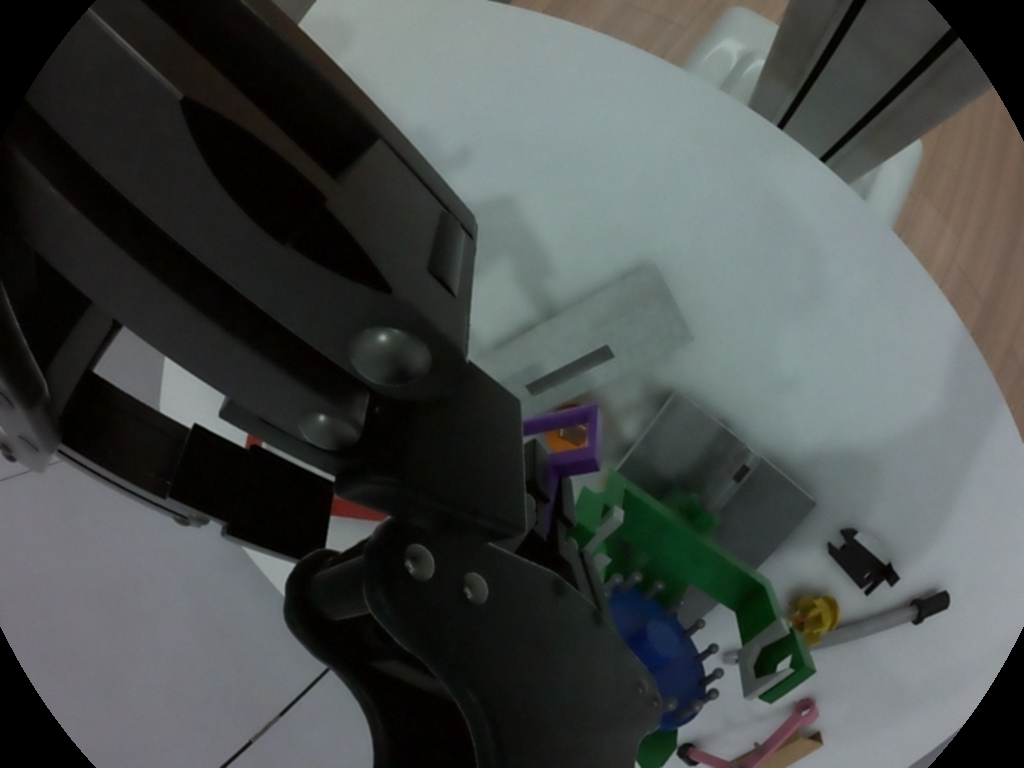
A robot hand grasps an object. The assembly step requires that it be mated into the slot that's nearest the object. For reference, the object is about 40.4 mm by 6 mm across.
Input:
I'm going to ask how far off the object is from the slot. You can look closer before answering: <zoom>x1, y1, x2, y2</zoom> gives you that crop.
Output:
<zoom>470, 290, 650, 470</zoom>
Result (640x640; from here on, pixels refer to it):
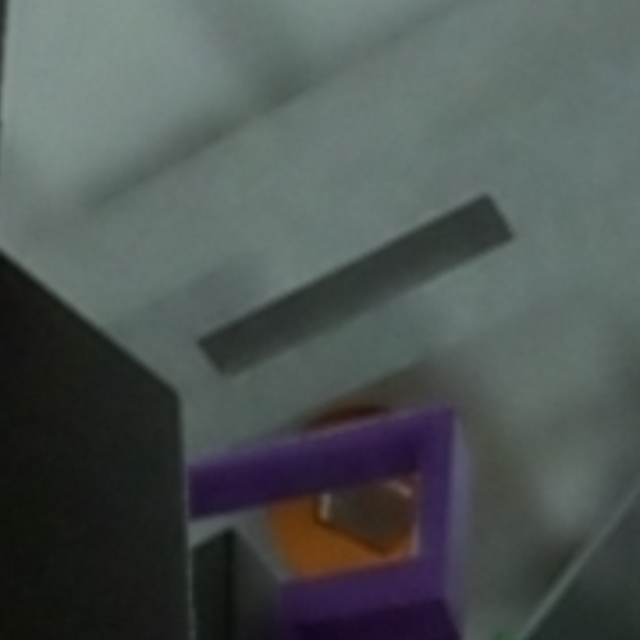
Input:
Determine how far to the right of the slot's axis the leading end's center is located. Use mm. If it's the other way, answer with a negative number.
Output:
-6.3
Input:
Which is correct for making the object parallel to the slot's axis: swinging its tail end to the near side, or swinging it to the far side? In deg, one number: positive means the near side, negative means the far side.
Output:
1
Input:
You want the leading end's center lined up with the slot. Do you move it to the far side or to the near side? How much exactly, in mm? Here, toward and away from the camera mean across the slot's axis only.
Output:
1.1 mm to the far side
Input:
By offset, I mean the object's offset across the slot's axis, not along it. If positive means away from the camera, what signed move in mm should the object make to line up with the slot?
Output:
+1.1 mm
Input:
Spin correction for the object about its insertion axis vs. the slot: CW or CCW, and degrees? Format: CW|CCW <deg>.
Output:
CCW 12
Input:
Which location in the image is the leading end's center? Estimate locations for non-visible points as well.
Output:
(264, 457)
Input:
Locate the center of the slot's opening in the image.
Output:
(350, 291)
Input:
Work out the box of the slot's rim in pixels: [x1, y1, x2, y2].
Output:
[193, 192, 516, 380]
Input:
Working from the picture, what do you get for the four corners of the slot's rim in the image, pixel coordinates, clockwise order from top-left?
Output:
(193, 340), (488, 192), (516, 238), (223, 380)
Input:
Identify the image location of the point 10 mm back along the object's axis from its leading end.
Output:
(249, 526)
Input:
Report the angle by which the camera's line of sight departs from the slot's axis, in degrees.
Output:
31
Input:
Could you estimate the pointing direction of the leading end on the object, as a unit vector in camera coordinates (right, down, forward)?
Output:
[0.20, -0.56, 0.80]
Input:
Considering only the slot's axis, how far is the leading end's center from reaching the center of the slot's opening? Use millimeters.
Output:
35.1 mm
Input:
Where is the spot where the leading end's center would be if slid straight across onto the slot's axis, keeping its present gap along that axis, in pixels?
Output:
(327, 476)
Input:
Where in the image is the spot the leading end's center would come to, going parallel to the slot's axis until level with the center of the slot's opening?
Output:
(298, 275)
